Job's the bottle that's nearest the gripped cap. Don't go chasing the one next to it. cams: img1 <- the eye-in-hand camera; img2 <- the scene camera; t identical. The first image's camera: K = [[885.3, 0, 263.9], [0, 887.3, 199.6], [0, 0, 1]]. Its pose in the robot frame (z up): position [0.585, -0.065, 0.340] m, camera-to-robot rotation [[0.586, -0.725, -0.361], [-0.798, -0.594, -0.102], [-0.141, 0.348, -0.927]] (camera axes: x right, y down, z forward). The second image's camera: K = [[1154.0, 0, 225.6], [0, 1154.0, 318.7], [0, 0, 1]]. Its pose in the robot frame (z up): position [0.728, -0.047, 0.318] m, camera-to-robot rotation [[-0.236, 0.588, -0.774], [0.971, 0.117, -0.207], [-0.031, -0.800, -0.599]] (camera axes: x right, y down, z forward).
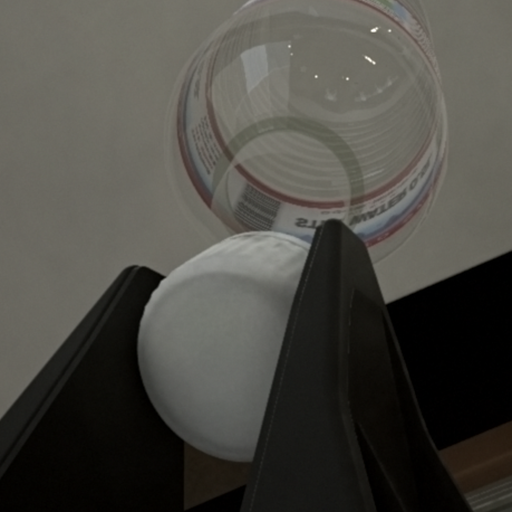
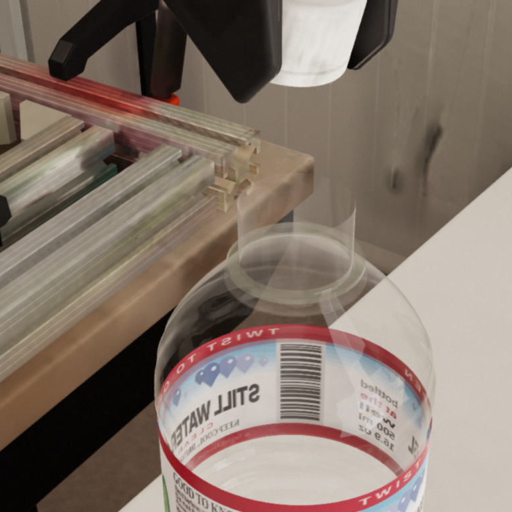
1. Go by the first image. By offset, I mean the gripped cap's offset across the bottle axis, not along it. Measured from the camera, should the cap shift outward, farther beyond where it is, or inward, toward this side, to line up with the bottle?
Inward

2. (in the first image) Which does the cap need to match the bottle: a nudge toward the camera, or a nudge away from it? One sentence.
It needs a nudge toward the camera.

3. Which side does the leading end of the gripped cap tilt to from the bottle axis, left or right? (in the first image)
Right

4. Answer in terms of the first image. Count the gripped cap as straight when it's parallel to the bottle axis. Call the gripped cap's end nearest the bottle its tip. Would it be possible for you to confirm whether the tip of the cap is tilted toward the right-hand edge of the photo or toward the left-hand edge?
It is tilted toward the right-hand edge.

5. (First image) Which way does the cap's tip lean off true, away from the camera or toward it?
Away

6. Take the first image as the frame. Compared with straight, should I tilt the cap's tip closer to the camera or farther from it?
Closer to the camera.
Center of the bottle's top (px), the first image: (287, 192)
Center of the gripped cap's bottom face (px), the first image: (267, 329)
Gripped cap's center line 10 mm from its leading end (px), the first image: (244, 350)
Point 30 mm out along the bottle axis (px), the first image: (265, 256)
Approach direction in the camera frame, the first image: [0.14, -0.35, 0.93]
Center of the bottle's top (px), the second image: (295, 257)
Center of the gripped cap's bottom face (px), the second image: (275, 44)
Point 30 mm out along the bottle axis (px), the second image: (296, 131)
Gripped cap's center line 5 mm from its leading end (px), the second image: (281, 21)
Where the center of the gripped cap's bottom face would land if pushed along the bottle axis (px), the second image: (276, 252)
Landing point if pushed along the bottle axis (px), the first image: (301, 210)

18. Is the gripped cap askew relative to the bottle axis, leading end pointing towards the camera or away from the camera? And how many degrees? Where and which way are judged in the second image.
Away, 5°
